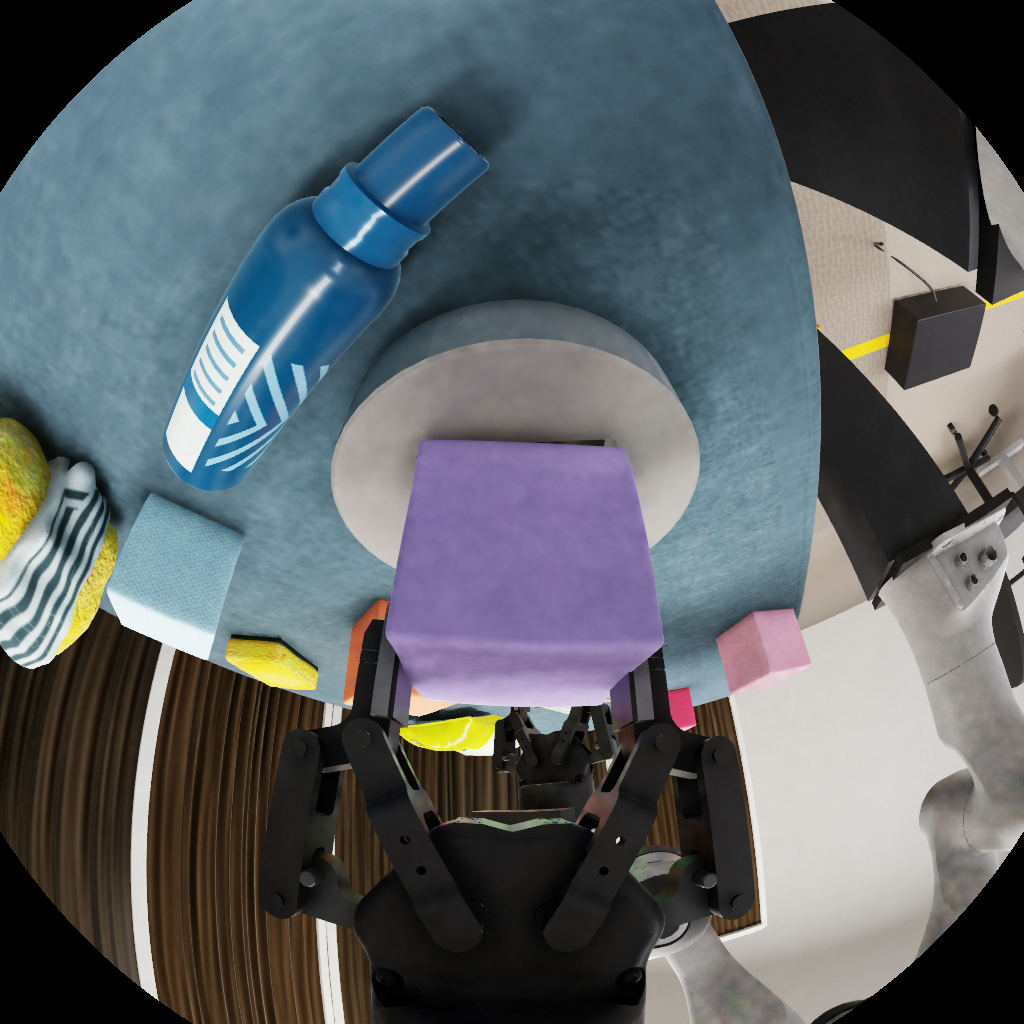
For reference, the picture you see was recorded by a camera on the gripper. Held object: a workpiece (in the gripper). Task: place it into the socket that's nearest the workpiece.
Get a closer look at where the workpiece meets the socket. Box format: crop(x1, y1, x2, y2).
crop(300, 320, 740, 760)
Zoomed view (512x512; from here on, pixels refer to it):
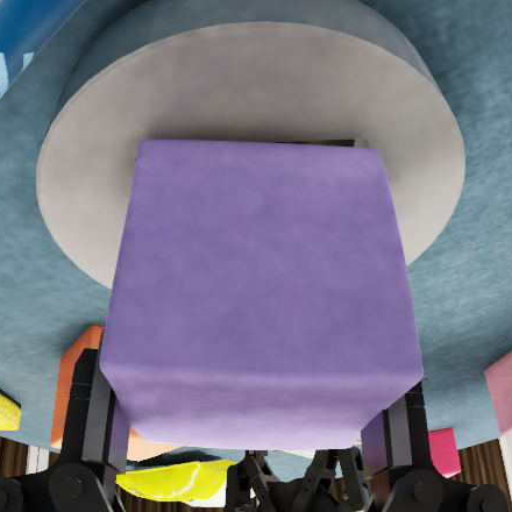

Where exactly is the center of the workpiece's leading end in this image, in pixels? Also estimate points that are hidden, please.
(254, 215)

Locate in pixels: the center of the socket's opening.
(254, 220)

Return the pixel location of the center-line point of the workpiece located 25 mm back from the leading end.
(254, 279)

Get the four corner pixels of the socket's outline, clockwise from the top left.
(131, 152), (370, 138), (342, 268), (170, 280)

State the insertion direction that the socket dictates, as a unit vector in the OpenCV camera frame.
[-0.05, -0.78, 0.62]

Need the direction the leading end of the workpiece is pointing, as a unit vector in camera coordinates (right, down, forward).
[0.01, -0.79, 0.61]

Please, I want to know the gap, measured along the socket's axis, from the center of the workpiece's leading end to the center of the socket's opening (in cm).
0.4

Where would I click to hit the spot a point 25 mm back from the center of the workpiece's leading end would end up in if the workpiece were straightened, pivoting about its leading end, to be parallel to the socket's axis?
(259, 278)

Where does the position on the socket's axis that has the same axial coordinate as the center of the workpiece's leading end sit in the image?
(255, 228)

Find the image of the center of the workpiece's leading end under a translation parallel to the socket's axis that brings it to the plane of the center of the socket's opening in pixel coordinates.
(253, 206)

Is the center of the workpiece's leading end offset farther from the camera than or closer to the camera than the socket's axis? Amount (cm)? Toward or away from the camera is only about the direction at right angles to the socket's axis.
0.7 cm closer

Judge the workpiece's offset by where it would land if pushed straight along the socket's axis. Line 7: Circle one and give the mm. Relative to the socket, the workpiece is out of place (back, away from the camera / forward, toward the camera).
Forward, toward the camera, 7 mm

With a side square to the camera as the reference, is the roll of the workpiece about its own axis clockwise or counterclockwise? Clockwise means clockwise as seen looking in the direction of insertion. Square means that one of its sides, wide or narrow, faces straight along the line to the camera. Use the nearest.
Clockwise

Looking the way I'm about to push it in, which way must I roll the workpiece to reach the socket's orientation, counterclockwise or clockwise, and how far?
Counterclockwise, 4.5°.

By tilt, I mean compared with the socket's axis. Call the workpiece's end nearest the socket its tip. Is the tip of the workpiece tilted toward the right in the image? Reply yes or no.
yes
